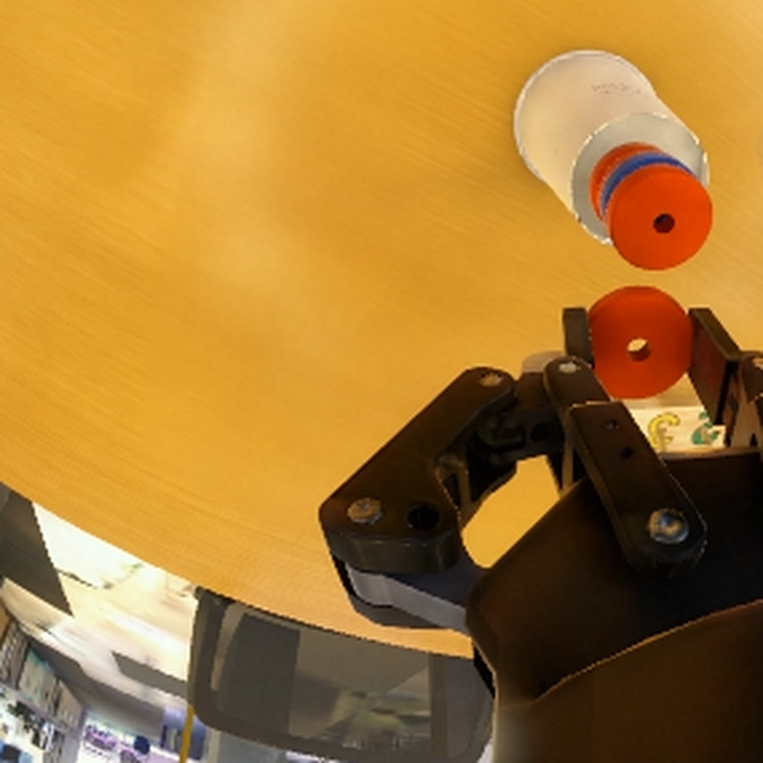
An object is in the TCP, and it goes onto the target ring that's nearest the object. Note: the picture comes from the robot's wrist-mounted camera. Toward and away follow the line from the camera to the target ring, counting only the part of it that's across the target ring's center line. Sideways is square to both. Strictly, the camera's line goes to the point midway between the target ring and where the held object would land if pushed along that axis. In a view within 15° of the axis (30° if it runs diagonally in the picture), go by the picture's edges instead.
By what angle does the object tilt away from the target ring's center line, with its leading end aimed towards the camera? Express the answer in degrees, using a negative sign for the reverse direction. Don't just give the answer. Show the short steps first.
If it were straight, the object would be seen about 39° from end-on
It's seen about 26° from end-on
Its tail end leans 39 - 26 = 13° closer to the camera, so its leading end points farther from the camera
Answer: -13
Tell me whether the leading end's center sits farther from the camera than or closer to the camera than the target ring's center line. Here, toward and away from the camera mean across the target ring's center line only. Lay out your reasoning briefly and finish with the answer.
Leading end at (633, 337), target ring at (664, 224)
Gap along the axis ≈ 20.6 mm
Pushed straight on, it lands at (619, 304)
Its miss has a component of 46.3 px farther from the camera
Scale that way ≈ 2.41 px/mm
Offset = 46.3 / 2.41 = 19.2 mm
Answer: Farther
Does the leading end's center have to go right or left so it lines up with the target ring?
Right
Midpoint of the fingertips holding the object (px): (634, 332)
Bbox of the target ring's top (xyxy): [611, 172, 714, 271]
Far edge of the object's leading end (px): (659, 378)
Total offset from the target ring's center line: 34.0 mm
